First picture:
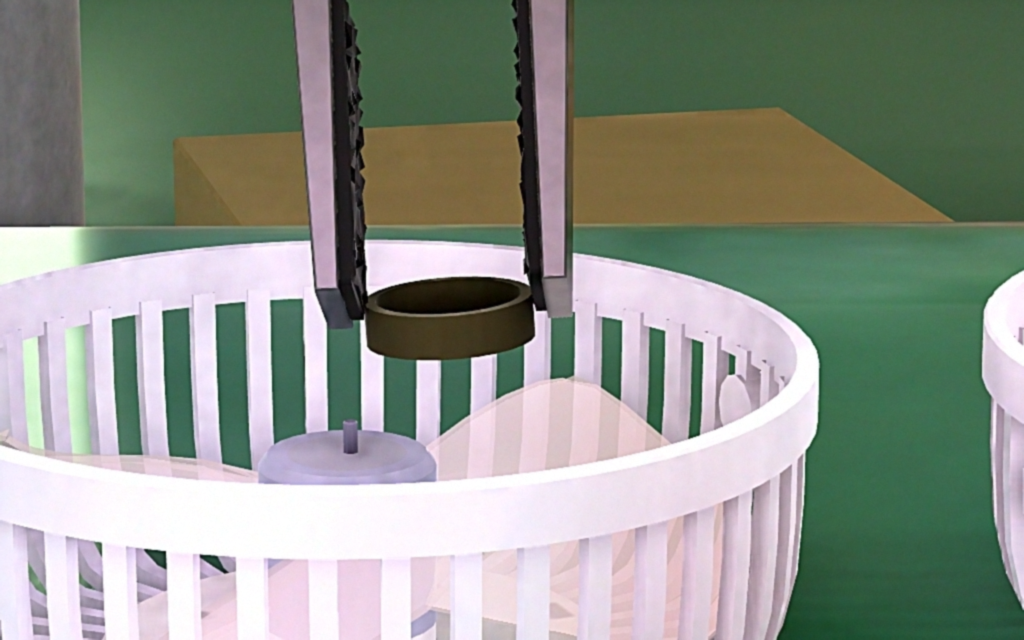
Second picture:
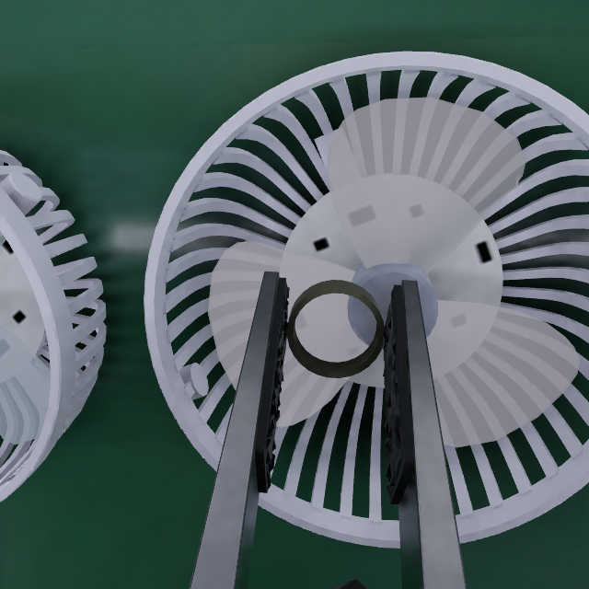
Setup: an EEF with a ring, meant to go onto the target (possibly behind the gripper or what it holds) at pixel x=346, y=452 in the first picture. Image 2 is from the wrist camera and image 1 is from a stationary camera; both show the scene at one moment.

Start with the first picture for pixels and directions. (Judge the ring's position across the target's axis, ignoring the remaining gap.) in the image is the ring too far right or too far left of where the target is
too far right
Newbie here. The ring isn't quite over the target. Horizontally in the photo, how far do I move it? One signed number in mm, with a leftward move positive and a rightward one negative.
+17.9 mm
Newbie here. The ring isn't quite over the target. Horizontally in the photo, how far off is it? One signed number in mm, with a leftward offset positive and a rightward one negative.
-17.9 mm
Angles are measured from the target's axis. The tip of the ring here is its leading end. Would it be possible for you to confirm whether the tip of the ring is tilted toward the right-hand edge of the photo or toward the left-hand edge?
It is tilted toward the right-hand edge.
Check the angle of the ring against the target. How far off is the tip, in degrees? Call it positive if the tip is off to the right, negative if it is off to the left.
+4°
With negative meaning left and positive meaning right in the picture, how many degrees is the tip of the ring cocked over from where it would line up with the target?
4°
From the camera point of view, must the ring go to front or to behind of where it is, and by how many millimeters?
To behind, 2.0 mm
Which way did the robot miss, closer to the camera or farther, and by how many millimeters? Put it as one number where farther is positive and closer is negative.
-2.0 mm
